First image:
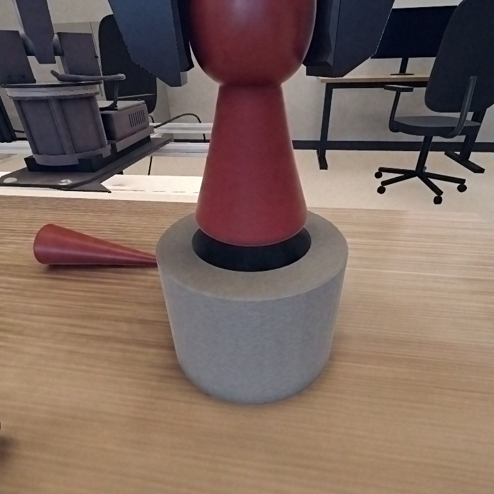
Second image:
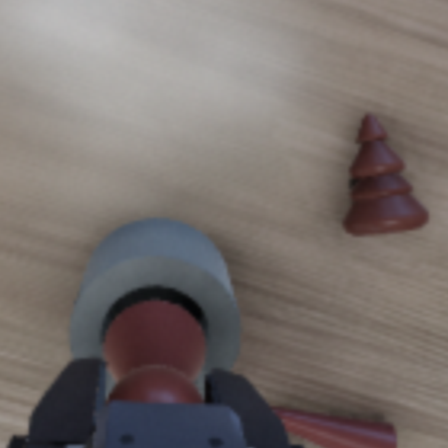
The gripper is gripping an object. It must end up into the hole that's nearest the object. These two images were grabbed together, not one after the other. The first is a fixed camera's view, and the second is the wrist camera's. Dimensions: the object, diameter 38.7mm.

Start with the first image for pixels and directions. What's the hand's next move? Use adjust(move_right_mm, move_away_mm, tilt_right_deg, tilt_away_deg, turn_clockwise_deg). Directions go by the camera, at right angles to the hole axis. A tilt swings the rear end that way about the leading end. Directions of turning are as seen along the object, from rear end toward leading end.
adjust(-0.1, 0.1, -1, 5, 0)
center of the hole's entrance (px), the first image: [251, 237]
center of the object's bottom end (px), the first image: [251, 217]
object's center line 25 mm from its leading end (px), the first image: [251, 145]
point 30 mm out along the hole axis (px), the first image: [250, 154]
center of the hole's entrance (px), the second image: [155, 336]
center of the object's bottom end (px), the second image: [154, 346]
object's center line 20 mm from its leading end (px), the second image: [154, 370]
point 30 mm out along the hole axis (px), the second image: [154, 378]
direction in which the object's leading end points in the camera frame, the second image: [-0.02, -0.16, 0.99]
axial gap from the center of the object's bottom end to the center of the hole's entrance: 8 mm
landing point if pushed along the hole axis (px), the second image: [155, 336]
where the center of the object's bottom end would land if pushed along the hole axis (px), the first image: [251, 237]

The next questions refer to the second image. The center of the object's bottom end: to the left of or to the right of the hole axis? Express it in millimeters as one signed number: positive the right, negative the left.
0

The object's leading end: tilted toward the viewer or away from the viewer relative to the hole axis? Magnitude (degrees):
away, 5 degrees

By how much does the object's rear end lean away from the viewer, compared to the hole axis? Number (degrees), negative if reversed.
-5
